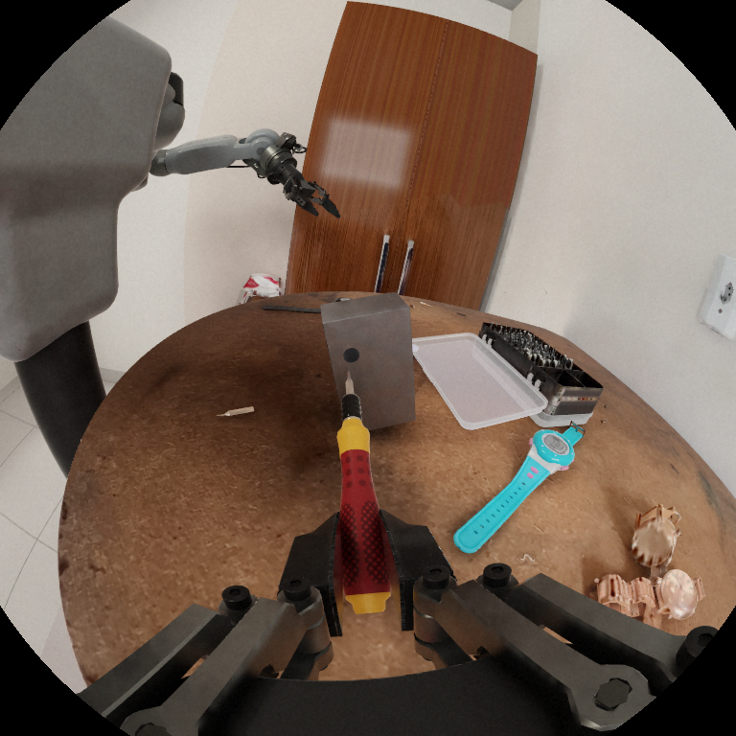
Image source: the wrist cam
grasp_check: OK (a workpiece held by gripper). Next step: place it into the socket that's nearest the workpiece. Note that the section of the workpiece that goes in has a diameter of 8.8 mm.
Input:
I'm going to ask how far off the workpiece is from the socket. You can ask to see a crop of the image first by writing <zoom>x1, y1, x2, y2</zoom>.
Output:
<zoom>310, 320, 410, 420</zoom>
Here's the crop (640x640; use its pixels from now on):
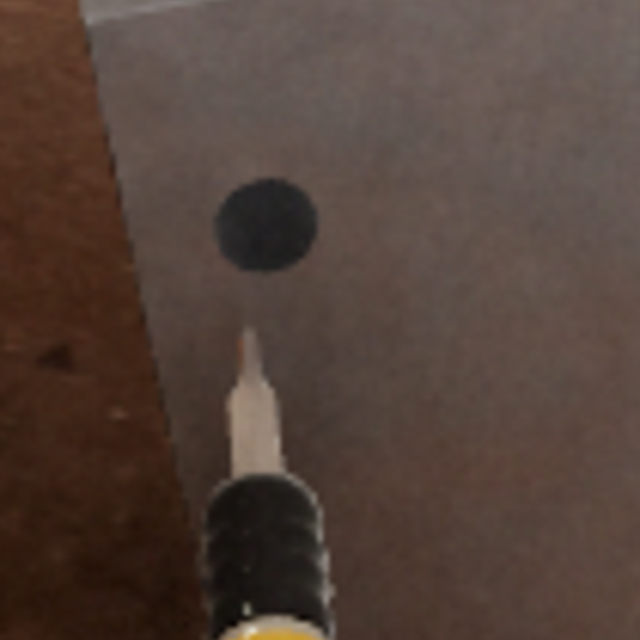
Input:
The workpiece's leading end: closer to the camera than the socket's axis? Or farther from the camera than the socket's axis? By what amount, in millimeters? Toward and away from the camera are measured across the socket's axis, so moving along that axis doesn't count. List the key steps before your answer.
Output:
Leading end at [247, 328], socket at [266, 226]
Gap along the axis ≈ 12.3 mm
Pushed straight in, it lands at [231, 264]
Its miss has a component of 26.5 px farther from the camera
Scale that way ≈ 9.31 px/mm
Offset = 26.5 / 9.31 = 2.8 mm
Answer: 2.8 mm farther
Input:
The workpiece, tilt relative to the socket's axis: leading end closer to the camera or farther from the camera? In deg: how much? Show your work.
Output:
Leading end at [247, 328]
30 mm back along its center line: [267, 599]
If it were straight, that would be at [297, 525]
The difference has a component of 72.1 px farther from the camera
At about 10.16 px/mm, that's 72.1 / 10.16 = 7.1 mm
Its rear end leans asin(7.1 / 30) = 14° that way, so its leading end points closer to the camera
Answer: 14° closer
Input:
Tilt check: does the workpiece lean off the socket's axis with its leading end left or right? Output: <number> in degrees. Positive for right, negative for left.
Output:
8
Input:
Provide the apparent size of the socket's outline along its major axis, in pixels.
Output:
105
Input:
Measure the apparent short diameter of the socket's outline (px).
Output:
93
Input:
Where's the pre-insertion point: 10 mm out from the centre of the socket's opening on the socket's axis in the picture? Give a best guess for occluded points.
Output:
[281, 277]
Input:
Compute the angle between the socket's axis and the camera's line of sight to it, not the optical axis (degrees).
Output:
28
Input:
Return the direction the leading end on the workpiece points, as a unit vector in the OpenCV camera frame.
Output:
[-0.10, -0.70, 0.70]
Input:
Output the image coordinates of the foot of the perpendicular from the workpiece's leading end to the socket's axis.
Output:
[285, 289]
